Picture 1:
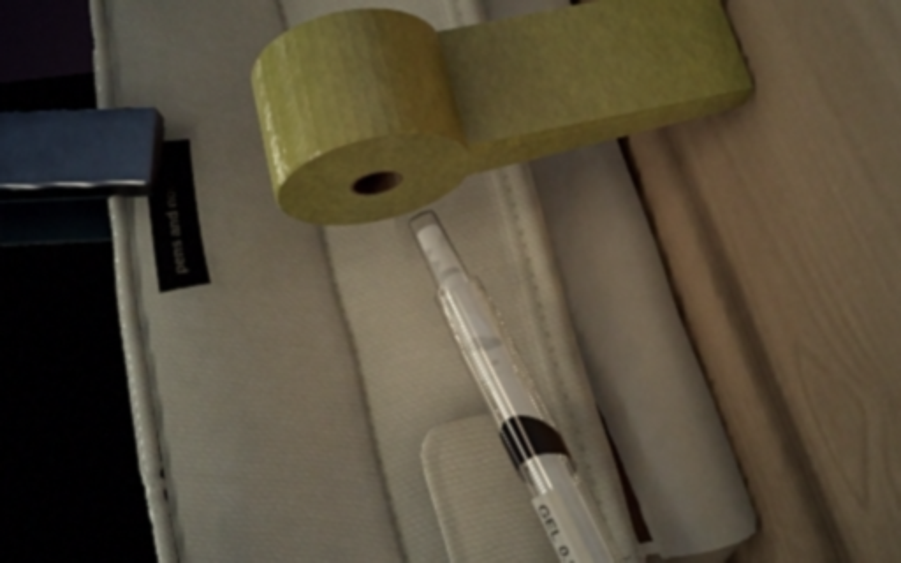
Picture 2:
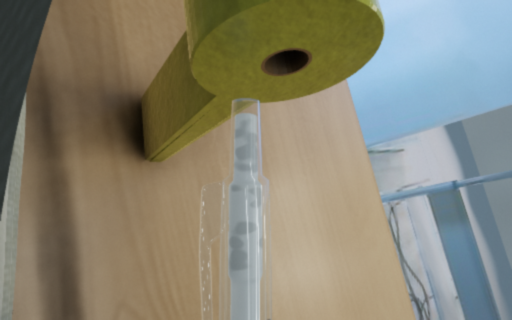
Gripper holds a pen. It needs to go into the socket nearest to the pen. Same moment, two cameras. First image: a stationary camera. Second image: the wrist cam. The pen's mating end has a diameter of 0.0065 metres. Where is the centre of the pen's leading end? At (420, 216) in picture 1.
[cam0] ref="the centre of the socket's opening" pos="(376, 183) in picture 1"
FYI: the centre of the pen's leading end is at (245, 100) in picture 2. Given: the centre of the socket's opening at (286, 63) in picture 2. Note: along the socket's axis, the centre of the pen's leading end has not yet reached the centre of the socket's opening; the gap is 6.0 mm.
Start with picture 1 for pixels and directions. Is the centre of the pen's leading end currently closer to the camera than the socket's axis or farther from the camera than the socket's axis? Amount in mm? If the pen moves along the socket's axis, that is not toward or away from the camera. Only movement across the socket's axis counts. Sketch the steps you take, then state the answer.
Picture 1: leading end at (420, 216), socket at (376, 183)
Picture 2: leading end at (245, 100), socket at (286, 63)
Let g be the gap along the axis, d the offset away from picture 1's camera, and s the offset to the right in picture 1
s ≈ 6.7 mm
In picture 1 it looks 8.1 mm out along the axis: 0.91 g + 0.41 d - 0.01 s = 8.1
In picture 2 it looks 5.3 mm out along the axis: 0.87 g - 0.34 d + 0.34 s = 5.3
Solving: g = 6.0 mm, d = 6.5 mm
=> 6.5 mm farther
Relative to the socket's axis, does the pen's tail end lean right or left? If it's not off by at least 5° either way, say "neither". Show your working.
Leading end at (420, 216)
50 mm back along its center line: (538, 452)
If it were straight, that would be at (484, 470)
The difference has a component of 57.2 px right
At about 5.6 px/mm, that's 57.2 / 5.6 = 10.2 mm
Its tail end leans asin(10.2 / 50) = 12° that way, so its leading end points left
=> Right
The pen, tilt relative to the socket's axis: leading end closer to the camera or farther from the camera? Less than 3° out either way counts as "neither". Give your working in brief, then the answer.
If it were straight, the pen would be seen about 68° from end-on
It's seen about 70° from end-on
Its tail end leans 70 - 68 = 2° farther from the camera, so its leading end points closer to the camera
=> neither
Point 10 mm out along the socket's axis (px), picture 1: (387, 231)
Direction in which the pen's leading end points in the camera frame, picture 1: [-0.43, -0.86, 0.26]
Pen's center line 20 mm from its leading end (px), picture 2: (245, 200)
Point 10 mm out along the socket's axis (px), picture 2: (294, 109)
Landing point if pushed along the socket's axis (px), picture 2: (241, 73)
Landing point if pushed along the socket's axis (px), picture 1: (413, 188)
